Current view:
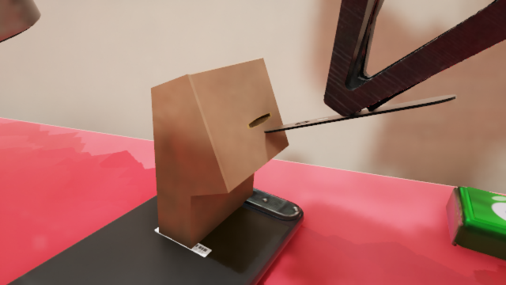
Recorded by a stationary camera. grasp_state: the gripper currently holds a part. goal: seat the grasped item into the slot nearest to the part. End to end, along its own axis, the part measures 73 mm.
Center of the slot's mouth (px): x=260, y=120
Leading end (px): x=267, y=130
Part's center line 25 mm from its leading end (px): x=318, y=121
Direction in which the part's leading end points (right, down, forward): [-0.81, 0.13, 0.57]
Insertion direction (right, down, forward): [-0.81, 0.15, 0.57]
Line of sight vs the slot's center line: 57°
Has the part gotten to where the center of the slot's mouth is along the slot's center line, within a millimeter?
Yes
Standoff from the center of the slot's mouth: 0.6 mm
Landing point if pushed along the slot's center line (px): x=266, y=130
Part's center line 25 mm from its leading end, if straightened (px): x=318, y=120
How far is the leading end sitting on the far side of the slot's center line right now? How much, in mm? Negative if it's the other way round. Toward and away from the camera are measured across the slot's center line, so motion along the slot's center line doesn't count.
+3.2
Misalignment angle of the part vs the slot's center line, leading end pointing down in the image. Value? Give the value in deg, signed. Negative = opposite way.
-1
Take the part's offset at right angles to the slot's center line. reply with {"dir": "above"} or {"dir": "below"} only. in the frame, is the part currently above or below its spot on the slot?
{"dir": "below"}
